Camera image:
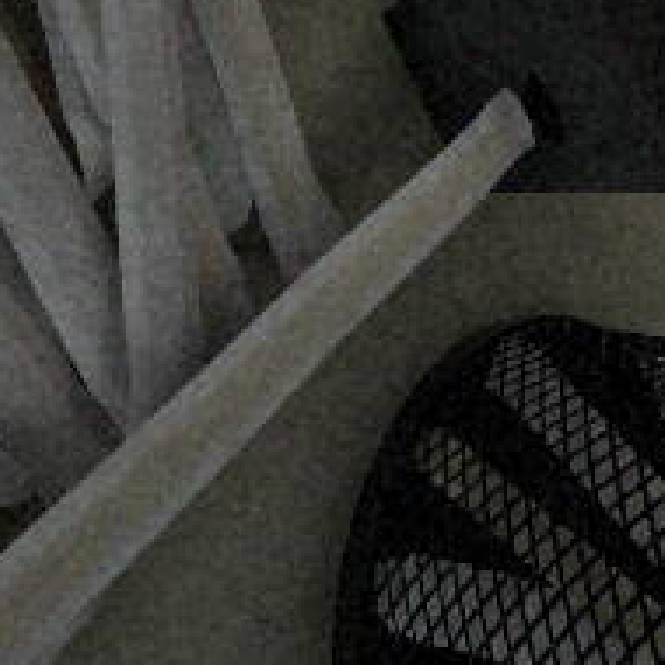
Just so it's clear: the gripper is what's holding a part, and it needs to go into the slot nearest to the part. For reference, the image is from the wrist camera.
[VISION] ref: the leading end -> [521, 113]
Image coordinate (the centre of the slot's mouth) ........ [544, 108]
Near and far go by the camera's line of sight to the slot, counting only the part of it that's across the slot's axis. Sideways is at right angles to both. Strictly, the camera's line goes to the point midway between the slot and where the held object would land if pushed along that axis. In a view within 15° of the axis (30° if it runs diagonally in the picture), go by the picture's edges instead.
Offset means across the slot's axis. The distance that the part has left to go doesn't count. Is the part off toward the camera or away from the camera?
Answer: away from the camera
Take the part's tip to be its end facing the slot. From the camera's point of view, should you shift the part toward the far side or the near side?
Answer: The near side
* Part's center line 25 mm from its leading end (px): [425, 207]
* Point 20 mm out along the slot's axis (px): [469, 181]
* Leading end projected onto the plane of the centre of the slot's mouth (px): [525, 110]
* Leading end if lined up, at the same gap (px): [541, 112]
